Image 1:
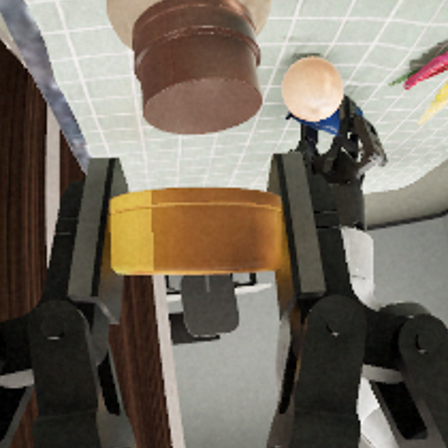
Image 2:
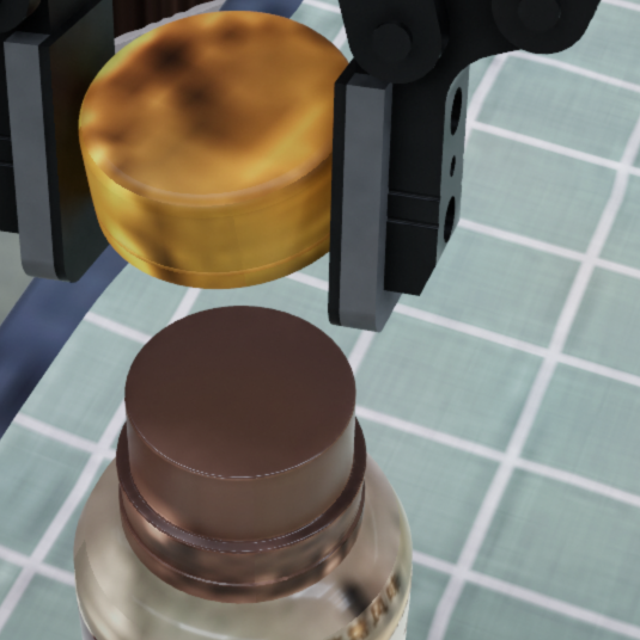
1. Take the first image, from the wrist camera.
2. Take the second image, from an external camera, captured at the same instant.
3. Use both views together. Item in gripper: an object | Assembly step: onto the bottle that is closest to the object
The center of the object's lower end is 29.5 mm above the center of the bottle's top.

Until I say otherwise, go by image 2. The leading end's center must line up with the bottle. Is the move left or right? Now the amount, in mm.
Right, 1.1 mm
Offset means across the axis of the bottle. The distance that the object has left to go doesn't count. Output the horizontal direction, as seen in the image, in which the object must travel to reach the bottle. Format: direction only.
right
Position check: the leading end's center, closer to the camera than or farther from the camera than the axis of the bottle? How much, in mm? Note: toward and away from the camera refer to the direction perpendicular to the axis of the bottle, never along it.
Farther, 12.7 mm
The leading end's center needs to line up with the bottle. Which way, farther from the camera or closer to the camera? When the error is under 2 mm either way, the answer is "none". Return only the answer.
Closer
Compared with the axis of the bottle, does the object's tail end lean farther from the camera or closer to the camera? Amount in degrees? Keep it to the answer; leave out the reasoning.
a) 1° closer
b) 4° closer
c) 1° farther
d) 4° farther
b
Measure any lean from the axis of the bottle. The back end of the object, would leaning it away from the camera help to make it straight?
Yes
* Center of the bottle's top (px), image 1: [203, 110]
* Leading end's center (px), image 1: [195, 202]
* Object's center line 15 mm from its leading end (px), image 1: [197, 266]
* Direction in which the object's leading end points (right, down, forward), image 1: [-0.02, -0.96, 0.26]
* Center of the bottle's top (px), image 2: [240, 387]
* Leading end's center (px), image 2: [232, 183]
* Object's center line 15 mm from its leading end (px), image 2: [218, 109]
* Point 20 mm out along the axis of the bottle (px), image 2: [240, 293]
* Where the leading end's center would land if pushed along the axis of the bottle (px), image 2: [233, 324]
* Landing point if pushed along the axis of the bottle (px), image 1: [183, 92]
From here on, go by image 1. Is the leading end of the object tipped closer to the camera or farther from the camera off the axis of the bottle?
Closer
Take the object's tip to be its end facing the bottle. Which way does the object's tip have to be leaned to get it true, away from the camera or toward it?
Away
